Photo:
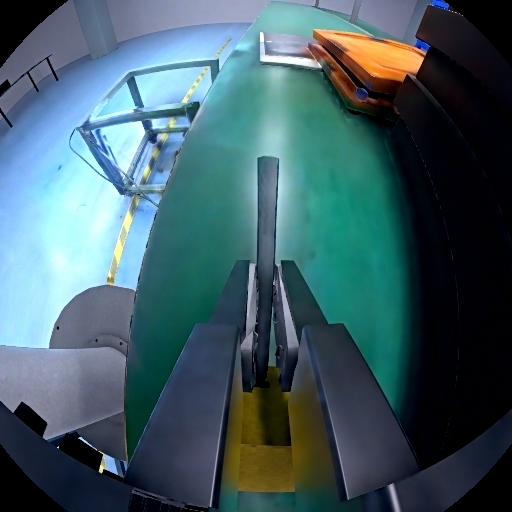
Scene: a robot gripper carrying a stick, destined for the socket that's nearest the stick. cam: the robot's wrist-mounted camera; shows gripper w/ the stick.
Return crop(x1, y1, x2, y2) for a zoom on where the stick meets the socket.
crop(220, 300, 320, 400)
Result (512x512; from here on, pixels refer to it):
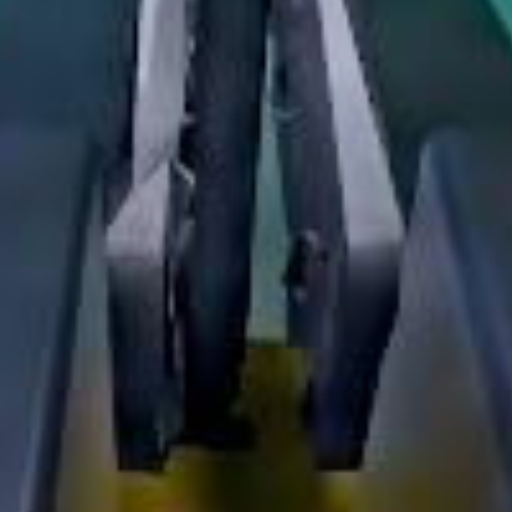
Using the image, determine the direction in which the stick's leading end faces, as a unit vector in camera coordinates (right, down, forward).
[-0.03, 1.00, 0.09]
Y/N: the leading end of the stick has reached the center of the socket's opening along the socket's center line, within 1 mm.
Yes
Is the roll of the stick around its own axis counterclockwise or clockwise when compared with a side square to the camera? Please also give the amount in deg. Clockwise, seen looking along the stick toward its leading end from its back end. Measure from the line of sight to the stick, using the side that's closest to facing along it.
Unclear from this view: somewhere between 5 degrees clockwise and 25 degrees counterclockwise. A closer look or another angle would help.
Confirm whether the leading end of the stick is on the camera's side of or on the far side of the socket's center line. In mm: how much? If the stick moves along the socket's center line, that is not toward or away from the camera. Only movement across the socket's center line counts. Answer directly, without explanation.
0.1 mm to the camera's side
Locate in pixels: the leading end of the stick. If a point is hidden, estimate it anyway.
[209, 427]
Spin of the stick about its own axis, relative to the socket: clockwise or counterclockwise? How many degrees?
Can't tell exactly from this view: somewhere between 25 degrees clockwise and 5 degrees counterclockwise. A closer look or another angle would help.
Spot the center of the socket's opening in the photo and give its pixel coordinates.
[208, 430]
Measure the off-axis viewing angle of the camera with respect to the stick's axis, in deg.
51
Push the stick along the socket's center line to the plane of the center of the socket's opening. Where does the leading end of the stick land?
[208, 431]
